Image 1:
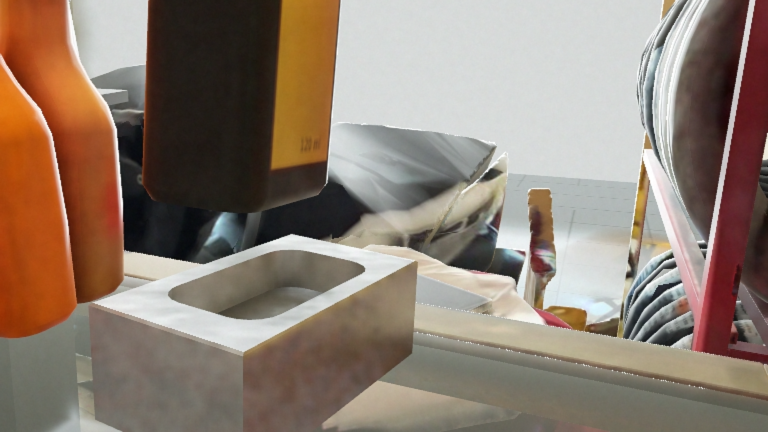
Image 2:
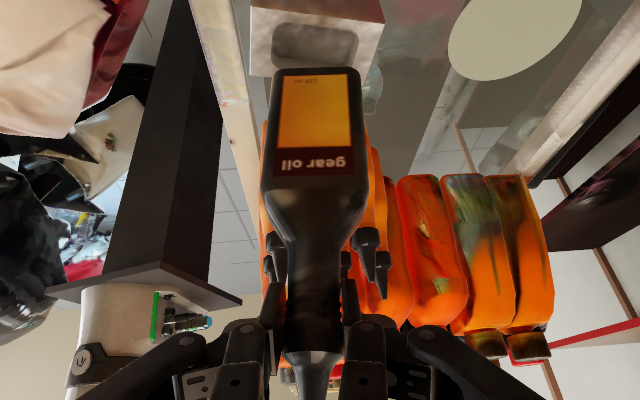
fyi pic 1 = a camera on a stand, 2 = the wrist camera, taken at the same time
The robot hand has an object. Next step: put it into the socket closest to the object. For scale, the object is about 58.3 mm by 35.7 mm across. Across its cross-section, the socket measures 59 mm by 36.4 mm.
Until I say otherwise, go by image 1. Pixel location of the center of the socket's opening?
(273, 279)
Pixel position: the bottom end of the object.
(242, 195)
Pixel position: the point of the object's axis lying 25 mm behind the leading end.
(247, 109)
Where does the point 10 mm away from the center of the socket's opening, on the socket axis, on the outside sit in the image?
(274, 247)
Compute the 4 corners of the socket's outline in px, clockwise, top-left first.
(152, 294), (285, 246), (377, 266), (257, 326)
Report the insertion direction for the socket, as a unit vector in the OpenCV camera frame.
[-0.05, 0.97, 0.24]
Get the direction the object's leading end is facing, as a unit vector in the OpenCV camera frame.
[-0.09, 0.98, 0.17]
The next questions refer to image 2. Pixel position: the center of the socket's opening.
(314, 50)
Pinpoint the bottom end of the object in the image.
(316, 86)
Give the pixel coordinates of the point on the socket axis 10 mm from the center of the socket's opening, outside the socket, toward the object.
(315, 59)
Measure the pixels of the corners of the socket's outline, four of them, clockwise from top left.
(273, 20), (362, 31), (349, 76), (269, 68)
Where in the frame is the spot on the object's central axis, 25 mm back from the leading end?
(316, 112)
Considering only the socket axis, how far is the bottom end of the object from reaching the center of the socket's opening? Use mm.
24 mm
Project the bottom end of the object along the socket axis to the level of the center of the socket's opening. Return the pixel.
(314, 63)
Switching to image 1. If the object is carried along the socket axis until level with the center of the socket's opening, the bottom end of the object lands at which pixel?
(242, 274)
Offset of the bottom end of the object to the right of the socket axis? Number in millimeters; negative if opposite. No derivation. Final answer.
-9
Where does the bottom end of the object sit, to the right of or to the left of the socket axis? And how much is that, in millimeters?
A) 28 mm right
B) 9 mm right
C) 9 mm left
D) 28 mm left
C
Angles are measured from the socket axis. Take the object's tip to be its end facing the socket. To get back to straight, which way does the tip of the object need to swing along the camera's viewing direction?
Away from the camera
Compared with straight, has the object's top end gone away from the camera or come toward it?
Away
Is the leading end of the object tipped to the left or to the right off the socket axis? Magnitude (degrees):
3.3° left
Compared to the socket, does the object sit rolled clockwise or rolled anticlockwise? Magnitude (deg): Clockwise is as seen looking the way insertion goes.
12.6° anticlockwise
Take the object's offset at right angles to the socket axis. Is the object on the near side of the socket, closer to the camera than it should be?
No
